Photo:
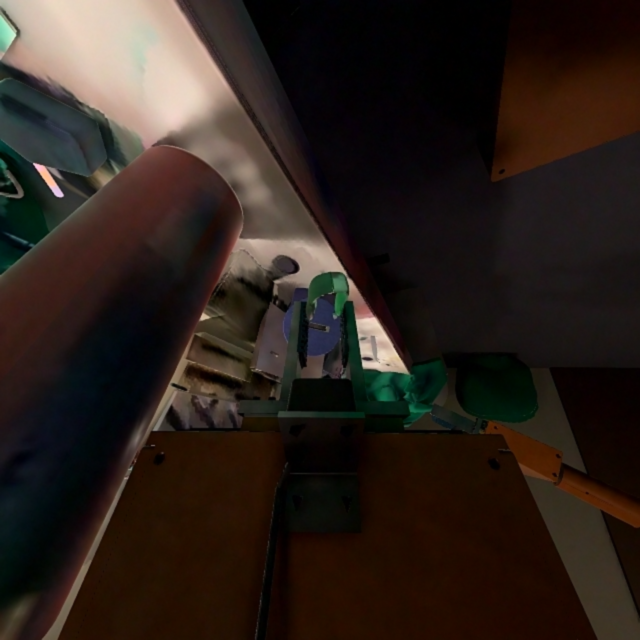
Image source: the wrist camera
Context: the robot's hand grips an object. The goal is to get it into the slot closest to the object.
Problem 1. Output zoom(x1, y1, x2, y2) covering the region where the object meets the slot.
zoom(280, 270, 380, 370)
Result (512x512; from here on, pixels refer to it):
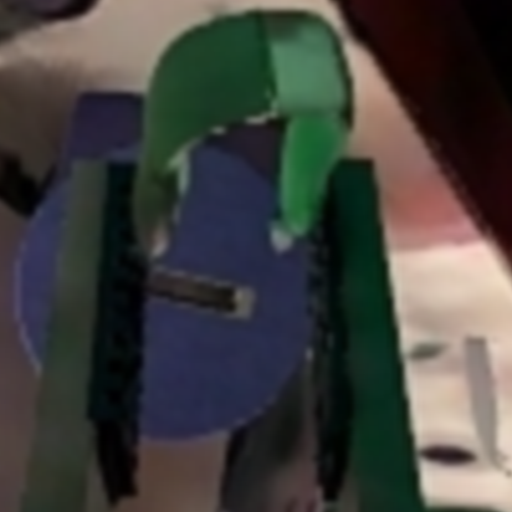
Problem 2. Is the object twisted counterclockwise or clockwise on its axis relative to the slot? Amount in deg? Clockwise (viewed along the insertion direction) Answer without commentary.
counterclockwise, 21°
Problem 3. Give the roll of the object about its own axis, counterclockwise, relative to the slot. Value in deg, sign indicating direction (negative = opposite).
21
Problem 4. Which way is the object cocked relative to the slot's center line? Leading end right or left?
right
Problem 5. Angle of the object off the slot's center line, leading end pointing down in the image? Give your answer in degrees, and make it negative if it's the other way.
-1
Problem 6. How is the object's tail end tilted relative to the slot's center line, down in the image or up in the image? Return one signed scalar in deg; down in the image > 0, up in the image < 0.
1
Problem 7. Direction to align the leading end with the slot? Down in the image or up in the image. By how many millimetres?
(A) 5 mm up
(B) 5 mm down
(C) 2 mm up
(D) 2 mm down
D
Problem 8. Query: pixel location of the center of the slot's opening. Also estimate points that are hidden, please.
(170, 286)
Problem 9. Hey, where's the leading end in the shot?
(214, 262)
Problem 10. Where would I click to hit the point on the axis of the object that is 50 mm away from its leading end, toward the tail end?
(225, 213)
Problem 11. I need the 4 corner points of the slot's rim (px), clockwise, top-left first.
(106, 259), (239, 289), (234, 314), (100, 283)
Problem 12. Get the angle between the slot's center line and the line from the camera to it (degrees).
9°
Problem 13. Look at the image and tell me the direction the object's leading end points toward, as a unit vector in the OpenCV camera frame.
[-0.02, 0.14, 0.99]
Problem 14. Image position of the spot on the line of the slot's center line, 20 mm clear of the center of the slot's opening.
(180, 273)
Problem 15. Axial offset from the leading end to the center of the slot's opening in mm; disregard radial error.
Can't tell exactly when looking along the axis: probably 15 to 38 mm. A look from the side would settle it.
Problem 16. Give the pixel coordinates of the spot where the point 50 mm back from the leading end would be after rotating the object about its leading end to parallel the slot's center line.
(262, 209)
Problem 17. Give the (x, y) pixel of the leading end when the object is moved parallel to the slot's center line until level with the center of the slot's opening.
(199, 278)
